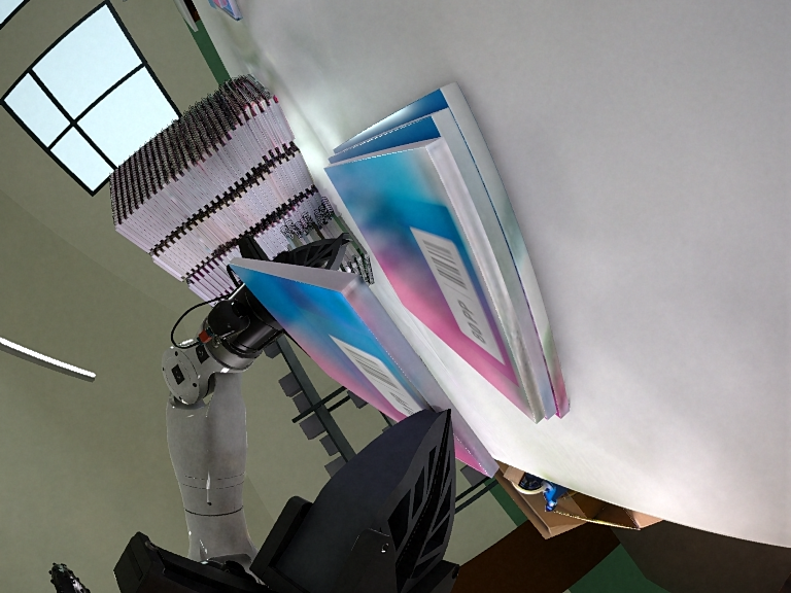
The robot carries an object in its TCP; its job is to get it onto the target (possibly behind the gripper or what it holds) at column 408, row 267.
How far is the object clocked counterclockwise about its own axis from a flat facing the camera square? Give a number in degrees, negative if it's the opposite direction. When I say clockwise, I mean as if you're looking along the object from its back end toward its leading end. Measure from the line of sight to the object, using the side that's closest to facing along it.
-31.1
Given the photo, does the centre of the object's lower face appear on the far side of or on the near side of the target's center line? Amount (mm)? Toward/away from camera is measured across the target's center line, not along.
Hard to tell from this view: probably between 6.0 mm to the near side and 8.0 mm to the far side. A closer look or another angle would help.
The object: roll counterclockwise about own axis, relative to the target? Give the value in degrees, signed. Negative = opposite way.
-1.3
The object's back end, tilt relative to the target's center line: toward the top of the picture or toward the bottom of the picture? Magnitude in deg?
down, 11.9 deg
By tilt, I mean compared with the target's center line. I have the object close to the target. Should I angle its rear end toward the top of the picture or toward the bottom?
Top
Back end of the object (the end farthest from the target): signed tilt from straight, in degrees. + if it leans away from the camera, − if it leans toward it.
-14.9°
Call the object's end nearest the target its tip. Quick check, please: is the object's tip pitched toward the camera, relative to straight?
No
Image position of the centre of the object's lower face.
x=339, y=347
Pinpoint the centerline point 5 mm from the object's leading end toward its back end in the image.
x=333, y=353
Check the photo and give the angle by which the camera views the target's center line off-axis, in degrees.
77.7 deg
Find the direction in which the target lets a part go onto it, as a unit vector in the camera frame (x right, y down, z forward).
[0.82, -0.56, 0.13]
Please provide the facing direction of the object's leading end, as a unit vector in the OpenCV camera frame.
[0.63, -0.68, 0.37]
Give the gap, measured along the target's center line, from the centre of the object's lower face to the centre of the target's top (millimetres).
65.1 mm
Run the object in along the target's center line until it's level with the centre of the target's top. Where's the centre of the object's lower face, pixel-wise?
x=423, y=289
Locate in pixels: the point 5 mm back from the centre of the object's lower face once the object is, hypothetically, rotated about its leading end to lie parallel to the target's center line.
x=332, y=351
